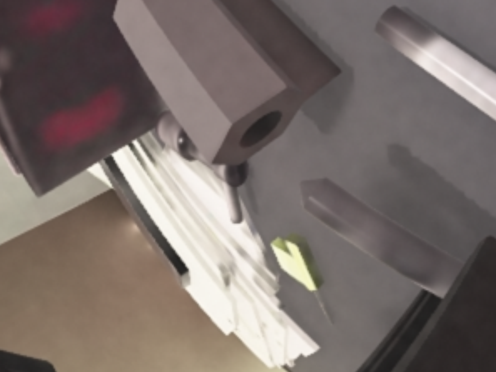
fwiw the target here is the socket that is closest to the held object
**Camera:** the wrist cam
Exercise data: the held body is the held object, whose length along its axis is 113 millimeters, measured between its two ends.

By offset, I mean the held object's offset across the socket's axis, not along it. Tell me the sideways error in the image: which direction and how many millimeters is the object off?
Left, 1.2 mm
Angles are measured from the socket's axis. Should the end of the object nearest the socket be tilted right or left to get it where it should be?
right
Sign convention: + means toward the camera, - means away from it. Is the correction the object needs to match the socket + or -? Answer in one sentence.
The correction is -.
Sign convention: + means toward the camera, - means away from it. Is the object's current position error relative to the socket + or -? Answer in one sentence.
The error is +.
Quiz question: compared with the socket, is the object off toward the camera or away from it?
Toward it
